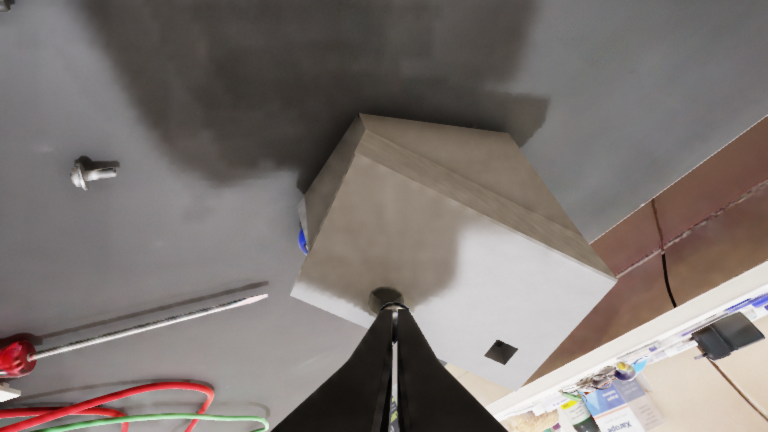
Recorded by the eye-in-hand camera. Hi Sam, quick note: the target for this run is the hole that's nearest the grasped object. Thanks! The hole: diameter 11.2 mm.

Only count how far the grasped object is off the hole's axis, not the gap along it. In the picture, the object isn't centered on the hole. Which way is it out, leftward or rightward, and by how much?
Rightward, 3 mm
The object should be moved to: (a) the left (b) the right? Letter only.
a
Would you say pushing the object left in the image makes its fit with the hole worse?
No
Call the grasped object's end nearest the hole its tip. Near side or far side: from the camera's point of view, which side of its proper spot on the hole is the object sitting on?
Far side
